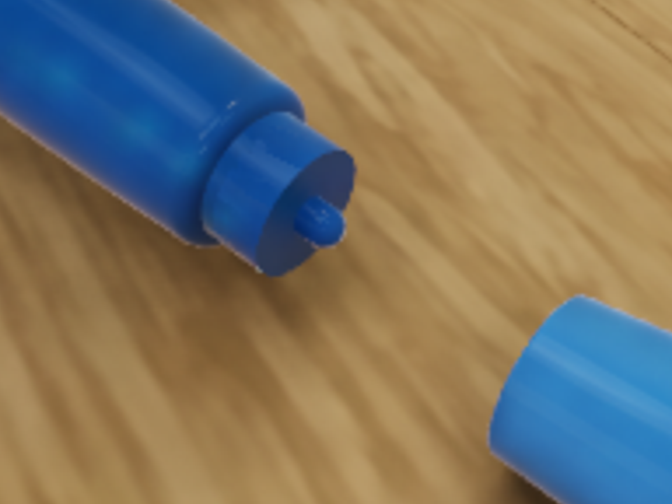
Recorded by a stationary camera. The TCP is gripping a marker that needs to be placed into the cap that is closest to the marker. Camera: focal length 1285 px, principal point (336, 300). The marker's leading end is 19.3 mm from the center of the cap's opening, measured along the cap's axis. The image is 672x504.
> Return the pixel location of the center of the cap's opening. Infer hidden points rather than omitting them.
(538, 374)
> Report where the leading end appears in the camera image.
(340, 238)
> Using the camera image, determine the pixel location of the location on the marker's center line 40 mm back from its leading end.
(20, 13)
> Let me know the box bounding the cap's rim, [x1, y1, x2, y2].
[491, 302, 583, 446]
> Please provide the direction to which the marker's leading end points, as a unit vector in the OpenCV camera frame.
[0.75, 0.55, -0.37]
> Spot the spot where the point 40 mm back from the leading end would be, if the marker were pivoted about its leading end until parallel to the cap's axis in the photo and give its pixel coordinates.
(14, 54)
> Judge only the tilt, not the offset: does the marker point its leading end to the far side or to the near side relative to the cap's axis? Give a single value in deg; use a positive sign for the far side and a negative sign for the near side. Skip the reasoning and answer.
2.9
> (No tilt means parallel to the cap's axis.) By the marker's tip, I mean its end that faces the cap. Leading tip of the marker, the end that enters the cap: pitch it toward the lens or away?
Toward the lens
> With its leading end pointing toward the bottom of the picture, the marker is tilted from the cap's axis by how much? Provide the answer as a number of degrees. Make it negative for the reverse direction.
5.2
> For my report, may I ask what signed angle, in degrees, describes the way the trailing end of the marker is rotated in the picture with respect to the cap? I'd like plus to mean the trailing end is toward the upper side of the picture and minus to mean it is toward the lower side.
+5.2°
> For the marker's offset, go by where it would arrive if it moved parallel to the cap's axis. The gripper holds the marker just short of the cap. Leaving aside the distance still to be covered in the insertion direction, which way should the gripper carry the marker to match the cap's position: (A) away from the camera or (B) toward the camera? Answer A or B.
A
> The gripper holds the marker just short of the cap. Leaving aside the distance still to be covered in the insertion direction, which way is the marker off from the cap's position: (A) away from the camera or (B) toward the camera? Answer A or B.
B
